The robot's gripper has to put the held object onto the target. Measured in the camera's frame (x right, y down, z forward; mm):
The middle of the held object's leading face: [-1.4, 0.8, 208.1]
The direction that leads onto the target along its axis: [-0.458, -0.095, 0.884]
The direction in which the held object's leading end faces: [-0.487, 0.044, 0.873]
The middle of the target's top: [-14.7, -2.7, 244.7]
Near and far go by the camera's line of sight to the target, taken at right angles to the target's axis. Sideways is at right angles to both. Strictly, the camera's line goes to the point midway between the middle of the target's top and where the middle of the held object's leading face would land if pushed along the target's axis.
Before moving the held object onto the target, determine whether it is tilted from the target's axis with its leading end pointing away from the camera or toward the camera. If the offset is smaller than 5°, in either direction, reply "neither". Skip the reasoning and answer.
neither
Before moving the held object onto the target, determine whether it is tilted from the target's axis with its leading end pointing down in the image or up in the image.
down
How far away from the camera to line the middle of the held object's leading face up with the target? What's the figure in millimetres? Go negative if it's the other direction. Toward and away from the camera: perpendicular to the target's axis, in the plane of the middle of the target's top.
5.0
